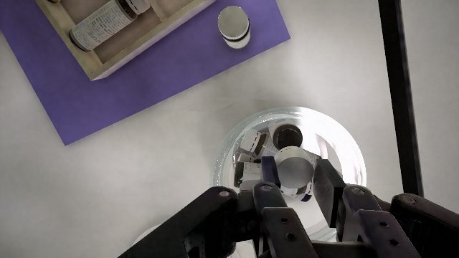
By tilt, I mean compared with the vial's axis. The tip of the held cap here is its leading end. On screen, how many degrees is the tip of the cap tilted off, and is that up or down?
12°, up

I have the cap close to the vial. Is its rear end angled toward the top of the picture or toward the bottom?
Bottom

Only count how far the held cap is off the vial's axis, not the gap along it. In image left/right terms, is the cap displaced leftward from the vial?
Yes

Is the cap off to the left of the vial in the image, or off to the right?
It's off to the left.
